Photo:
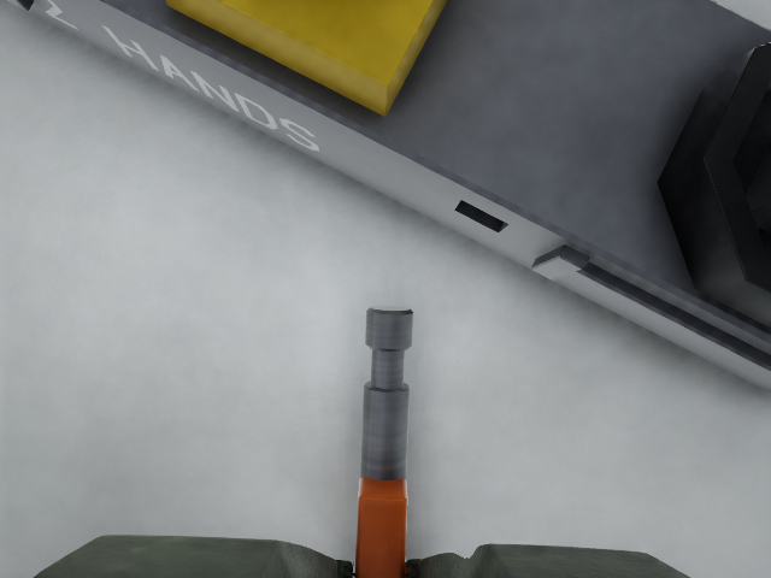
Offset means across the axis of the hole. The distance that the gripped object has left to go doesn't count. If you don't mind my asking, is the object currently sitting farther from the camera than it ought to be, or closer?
closer

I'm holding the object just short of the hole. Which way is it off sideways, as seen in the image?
Left.

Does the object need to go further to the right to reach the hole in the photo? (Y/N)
Y

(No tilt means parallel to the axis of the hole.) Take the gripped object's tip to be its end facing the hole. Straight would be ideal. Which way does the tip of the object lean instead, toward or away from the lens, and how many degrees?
Toward the lens, 11°

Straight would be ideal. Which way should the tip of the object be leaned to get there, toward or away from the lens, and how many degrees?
Away from the lens, 11°

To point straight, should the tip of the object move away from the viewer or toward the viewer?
away

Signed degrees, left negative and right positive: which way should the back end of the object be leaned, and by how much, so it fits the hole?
-24°

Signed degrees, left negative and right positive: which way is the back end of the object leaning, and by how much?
+24°
